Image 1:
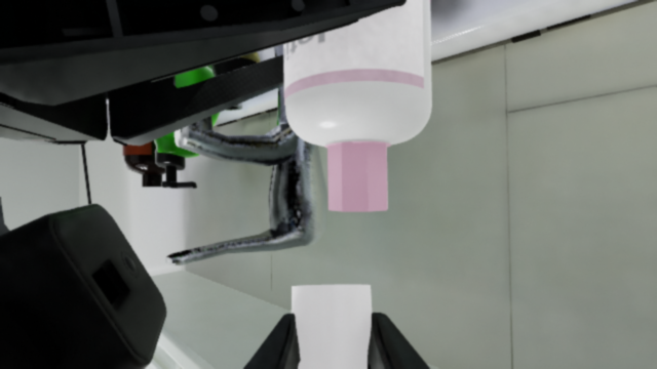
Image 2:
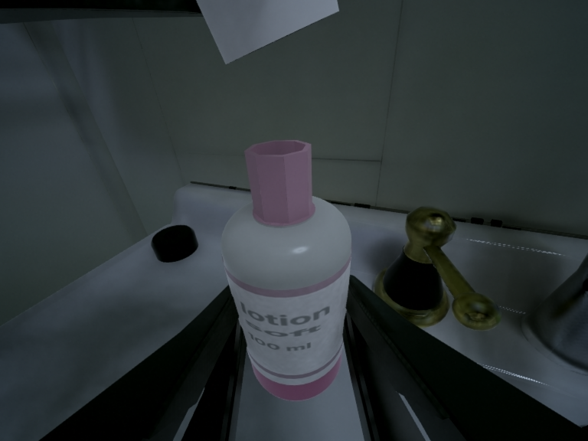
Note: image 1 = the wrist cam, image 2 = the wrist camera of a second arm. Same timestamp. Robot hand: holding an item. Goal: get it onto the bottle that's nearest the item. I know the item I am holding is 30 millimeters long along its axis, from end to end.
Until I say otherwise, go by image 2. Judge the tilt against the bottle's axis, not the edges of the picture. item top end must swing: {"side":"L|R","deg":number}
{"side":"R","deg":17}

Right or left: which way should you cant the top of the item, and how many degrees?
Right, 17 degrees

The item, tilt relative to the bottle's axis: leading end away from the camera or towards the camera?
away

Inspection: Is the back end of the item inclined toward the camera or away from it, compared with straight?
The back end is inclined 6° toward the camera.

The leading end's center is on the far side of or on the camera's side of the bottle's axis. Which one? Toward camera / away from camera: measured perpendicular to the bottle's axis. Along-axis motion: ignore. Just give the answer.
camera's side

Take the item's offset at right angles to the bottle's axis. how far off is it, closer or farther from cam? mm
closer, 8 mm
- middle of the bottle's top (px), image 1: x=358, y=209
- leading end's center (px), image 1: x=331, y=285
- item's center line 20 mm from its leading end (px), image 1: x=332, y=360
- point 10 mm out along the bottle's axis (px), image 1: x=359, y=242
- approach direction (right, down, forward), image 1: [-0.02, -1.00, 0.01]
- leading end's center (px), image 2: x=279, y=39
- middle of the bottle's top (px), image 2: x=277, y=147
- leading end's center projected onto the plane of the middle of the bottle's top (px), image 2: x=288, y=154
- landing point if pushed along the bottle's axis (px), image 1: x=330, y=210
